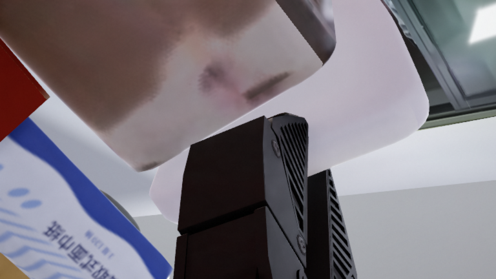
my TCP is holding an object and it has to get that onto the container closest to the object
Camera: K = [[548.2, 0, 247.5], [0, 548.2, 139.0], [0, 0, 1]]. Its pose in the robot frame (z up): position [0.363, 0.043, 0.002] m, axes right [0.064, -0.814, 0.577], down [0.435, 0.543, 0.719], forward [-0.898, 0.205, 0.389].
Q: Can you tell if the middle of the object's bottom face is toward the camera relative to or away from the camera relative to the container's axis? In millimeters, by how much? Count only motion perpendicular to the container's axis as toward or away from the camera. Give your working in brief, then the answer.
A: Leading end at x=260, y=69, container at x=244, y=52
Gap along the axis ≈ 10.1 mm
Pushed straight on, it lands at x=248, y=54
Its miss has a component of 3.9 px toward the camera
Scale that way ≈ 0.54 px/mm
Offset = 3.9 / 0.54 = 7.2 mm
So: 7.2 mm toward
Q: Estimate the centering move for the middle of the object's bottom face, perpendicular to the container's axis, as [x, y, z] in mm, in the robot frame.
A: [-7.0, 1.8, 0.0]
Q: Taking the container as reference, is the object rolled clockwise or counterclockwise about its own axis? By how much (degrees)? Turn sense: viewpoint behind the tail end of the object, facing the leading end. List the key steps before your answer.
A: Across its leading end, its midline runs from x=176, y=107 to x=352, y=27
Matched to the container, that would run from x=177, y=106 to x=352, y=29
So it's rolled about 3° clockwise
So: 3° clockwise
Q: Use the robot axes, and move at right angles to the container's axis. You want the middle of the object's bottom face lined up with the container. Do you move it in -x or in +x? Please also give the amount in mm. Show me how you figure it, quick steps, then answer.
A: Move right ≈ -0.9 mm, along [-0.12, -0.99, 0.00]
Move away from the camera ≈ 7.2 mm, along [-0.99, 0.12, 0.00]
x: -0.9 × -0.12 + 7.2 × -0.99 = -7.0 mm
So: 7.0 mm -x
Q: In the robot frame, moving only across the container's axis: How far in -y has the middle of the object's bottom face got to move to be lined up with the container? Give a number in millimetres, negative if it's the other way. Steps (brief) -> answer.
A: Move right ≈ -0.9 mm, along [-0.12, -0.99, 0.00]
Move away from the camera ≈ 7.2 mm, along [-0.99, 0.12, 0.00]
y: -0.9 × -0.99 + 7.2 × 0.12 = 1.8 mm
So: -1.8
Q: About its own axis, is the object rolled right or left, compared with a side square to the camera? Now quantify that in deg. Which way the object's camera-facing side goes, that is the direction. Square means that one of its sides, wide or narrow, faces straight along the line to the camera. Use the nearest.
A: 13° left
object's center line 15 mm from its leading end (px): x=273, y=94
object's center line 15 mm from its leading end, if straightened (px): x=276, y=92
